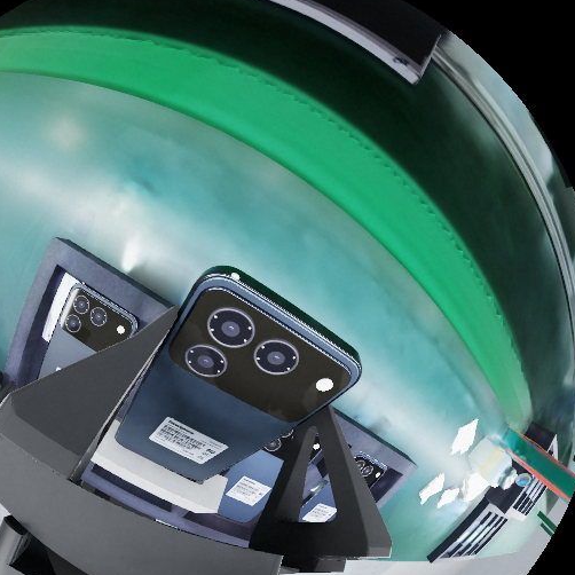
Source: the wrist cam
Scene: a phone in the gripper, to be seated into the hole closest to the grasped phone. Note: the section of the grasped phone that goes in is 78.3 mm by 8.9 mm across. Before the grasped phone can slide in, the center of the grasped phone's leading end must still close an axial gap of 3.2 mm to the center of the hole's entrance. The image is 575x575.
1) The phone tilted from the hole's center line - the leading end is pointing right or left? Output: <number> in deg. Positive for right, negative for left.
-0.9
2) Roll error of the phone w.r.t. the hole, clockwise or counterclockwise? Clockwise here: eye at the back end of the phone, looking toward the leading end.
Counterclockwise
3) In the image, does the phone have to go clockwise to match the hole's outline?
Yes.
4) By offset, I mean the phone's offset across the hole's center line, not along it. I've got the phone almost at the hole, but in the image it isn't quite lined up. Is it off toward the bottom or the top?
bottom
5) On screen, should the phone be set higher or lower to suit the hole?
higher
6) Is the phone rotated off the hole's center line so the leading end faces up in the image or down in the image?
Down
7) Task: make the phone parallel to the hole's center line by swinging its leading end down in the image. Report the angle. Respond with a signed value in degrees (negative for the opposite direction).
-6.5
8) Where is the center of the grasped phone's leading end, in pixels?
(159, 460)
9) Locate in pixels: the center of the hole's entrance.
(161, 458)
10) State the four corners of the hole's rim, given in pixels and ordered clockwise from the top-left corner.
(120, 427), (207, 473), (202, 486), (113, 439)
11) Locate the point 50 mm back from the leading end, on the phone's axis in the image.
(182, 438)
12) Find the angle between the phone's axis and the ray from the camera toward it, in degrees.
24.3°
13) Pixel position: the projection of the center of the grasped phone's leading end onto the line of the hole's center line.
(162, 457)
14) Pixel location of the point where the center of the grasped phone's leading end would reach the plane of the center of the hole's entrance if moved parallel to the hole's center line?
(158, 460)
